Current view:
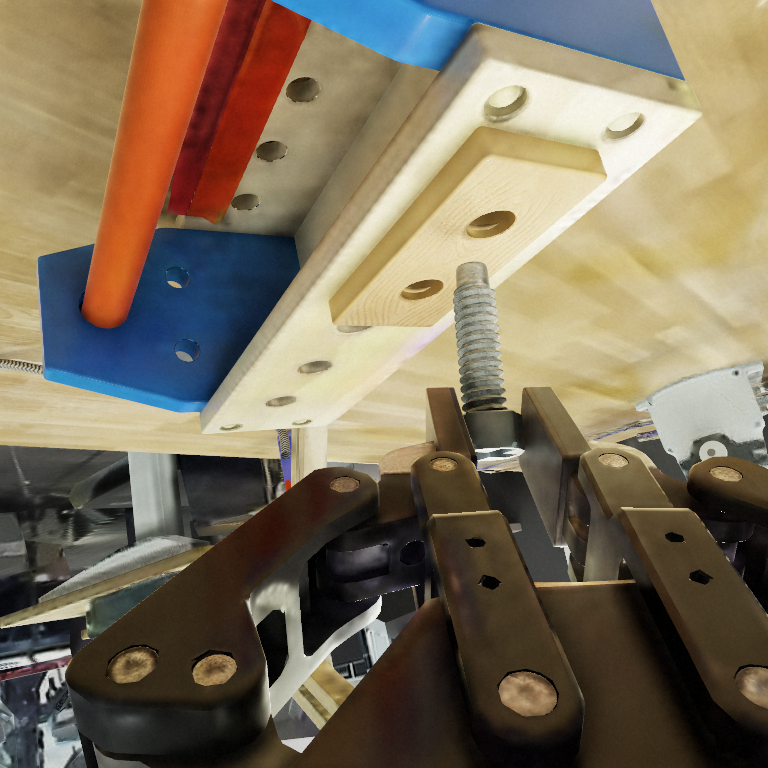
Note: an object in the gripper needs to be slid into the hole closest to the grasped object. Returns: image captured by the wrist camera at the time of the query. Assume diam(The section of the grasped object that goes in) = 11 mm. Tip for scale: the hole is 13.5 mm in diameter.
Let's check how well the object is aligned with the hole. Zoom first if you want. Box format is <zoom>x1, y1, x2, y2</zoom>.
<zoom>330, 200, 580, 450</zoom>
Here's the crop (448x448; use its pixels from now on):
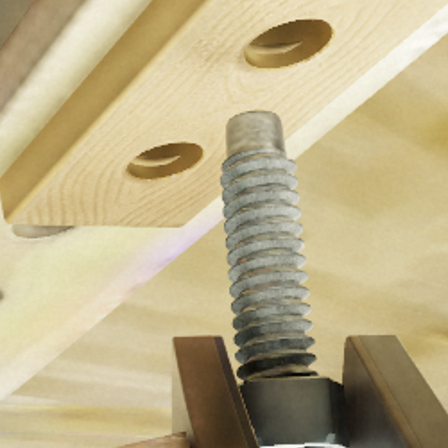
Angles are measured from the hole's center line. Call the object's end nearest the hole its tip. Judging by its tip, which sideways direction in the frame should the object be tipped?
Left
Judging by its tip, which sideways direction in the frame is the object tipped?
Right
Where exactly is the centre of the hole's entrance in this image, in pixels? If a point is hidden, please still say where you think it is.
x=288, y=45
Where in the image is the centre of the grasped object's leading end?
x=253, y=120
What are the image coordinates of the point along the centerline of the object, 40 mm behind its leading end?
x=277, y=380
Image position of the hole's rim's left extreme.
x=244, y=60
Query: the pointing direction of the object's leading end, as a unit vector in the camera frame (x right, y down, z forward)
[-0.05, -0.96, 0.28]
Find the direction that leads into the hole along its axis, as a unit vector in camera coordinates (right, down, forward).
[-0.21, -0.93, 0.31]
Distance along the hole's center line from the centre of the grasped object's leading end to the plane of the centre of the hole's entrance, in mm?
9.6 mm
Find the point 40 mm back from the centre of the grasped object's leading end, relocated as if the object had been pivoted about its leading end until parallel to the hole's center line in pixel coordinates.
x=324, y=371
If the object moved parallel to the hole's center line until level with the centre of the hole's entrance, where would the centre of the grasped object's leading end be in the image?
x=237, y=65
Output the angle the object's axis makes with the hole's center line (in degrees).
9.4°
